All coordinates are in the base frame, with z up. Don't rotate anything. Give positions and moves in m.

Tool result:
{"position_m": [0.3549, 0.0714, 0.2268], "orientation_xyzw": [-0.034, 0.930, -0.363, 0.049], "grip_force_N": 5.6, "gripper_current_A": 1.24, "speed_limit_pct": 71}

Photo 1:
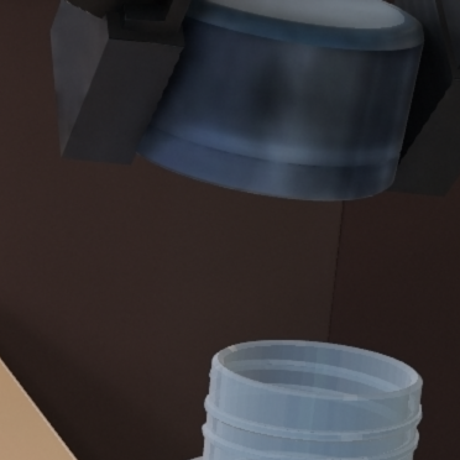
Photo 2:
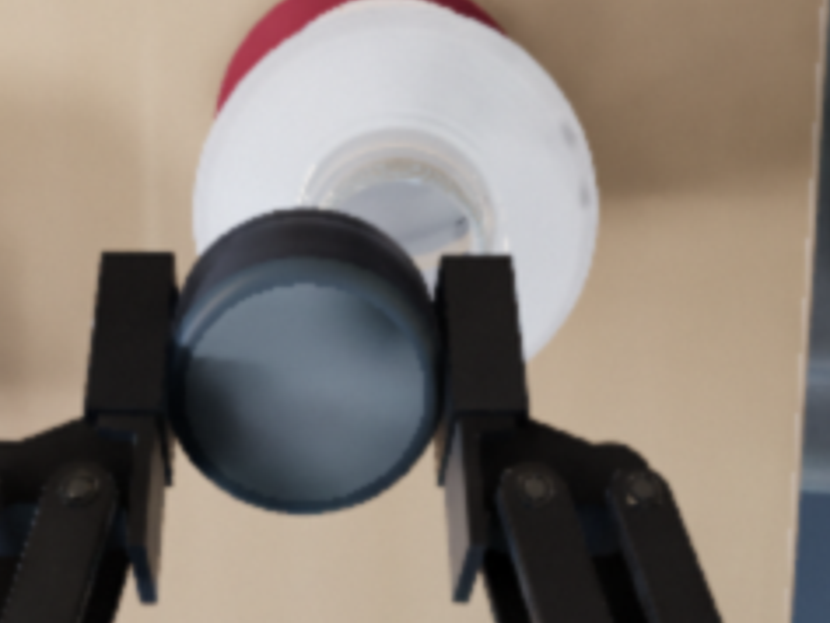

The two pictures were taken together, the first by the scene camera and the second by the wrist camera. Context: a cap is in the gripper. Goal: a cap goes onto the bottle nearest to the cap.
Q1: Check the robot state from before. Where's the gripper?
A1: [0.3549, 0.0714, 0.2268]
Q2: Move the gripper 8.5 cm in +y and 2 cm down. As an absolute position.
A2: [0.3549, 0.1564, 0.2068]
